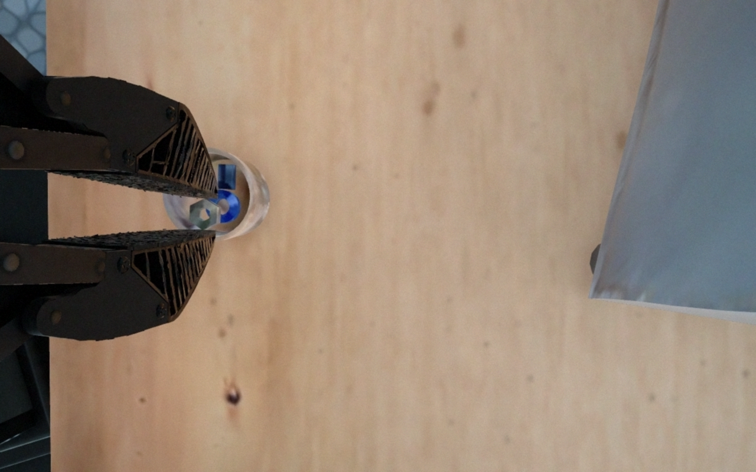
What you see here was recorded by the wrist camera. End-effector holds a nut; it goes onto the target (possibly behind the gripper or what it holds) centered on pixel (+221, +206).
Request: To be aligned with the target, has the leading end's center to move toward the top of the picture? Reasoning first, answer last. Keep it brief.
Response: Leading end at [207, 214], target at [221, 206]
Gap along the axis ≈ 26.7 mm
Pushed straight on, it lands at [231, 216]
Its miss has a component of 9.0 px toward the bottom of the picture
Scale that way ≈ 2.08 px/mm
Offset = 9.0 / 2.08 = 4.3 mm
Answer: yes
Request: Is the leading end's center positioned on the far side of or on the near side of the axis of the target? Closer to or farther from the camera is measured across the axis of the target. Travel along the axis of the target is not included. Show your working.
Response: Leading end at [207, 214], target at [221, 206]
Gap along the axis ≈ 26.7 mm
Pushed straight on, it lands at [231, 216]
Its miss has a component of 11.3 px to the near side
Scale that way ≈ 2.03 px/mm
Offset = 11.3 / 2.03 = 5.6 mm
Answer: near side
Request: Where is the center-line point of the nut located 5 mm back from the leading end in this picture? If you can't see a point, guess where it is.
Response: [203, 214]
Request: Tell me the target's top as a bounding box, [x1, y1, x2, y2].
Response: [205, 189, 237, 222]
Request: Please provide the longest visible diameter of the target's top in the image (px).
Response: 33
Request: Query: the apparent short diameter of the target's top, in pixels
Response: 32
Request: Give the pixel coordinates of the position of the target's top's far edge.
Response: [205, 204]
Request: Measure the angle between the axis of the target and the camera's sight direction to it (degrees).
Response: 23
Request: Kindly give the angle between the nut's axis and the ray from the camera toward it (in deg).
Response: 19
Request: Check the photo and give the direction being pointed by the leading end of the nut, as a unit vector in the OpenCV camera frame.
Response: [-0.02, -0.03, 1.00]
